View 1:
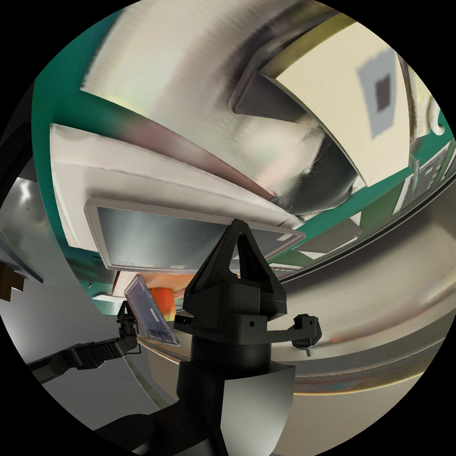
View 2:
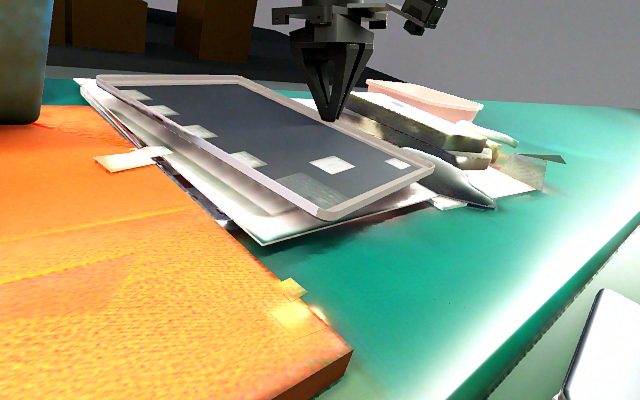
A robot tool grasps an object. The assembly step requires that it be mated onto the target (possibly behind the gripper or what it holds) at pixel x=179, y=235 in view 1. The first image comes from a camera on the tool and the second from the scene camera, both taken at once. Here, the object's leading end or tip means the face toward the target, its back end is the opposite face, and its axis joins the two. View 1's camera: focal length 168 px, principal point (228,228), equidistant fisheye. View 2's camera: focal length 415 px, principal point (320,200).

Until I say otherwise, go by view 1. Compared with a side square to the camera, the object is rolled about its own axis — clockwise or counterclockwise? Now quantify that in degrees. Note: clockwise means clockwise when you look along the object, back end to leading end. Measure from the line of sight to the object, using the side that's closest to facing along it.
Clockwise, 23°
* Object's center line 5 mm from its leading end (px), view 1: (198,254)
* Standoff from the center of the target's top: 16 mm
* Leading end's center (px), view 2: (266,130)

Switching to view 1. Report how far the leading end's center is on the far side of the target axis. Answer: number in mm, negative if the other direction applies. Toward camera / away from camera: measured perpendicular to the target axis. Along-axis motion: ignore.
19
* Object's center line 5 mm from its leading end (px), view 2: (268,124)
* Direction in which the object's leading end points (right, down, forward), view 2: [-0.24, 0.86, 0.44]
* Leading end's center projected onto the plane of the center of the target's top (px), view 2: (263,146)
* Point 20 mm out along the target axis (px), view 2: (253,113)
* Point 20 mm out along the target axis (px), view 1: (180,250)

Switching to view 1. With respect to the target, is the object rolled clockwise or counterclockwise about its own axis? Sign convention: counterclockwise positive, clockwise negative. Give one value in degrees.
9

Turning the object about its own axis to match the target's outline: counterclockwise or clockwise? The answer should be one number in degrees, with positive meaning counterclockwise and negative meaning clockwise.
-9
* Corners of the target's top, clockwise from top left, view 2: (73,77), (242,86), (441,195), (266,247)

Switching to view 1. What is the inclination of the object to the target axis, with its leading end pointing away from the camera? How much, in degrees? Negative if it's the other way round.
-1
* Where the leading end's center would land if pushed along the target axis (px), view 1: (197,240)
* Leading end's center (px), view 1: (198,251)
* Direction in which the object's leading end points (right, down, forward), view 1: [-0.17, -0.87, 0.47]
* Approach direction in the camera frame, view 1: [-0.17, -0.86, 0.48]
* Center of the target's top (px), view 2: (249,134)
